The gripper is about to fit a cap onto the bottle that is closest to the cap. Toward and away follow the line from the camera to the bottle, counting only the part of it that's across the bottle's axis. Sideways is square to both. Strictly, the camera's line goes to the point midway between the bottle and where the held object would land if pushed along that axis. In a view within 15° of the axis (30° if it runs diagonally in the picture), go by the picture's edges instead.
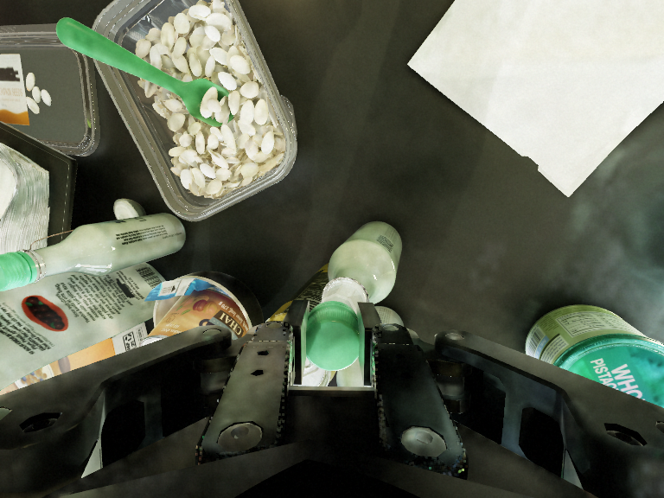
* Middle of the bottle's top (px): (337, 313)
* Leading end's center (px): (332, 324)
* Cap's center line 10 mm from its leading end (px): (332, 336)
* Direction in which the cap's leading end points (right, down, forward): [0.01, -0.26, 0.97]
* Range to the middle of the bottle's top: 16.0 cm
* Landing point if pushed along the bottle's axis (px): (337, 316)

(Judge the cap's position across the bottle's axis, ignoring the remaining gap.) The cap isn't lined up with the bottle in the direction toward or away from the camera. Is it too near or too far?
Too far

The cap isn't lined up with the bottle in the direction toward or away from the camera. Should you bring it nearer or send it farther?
Nearer
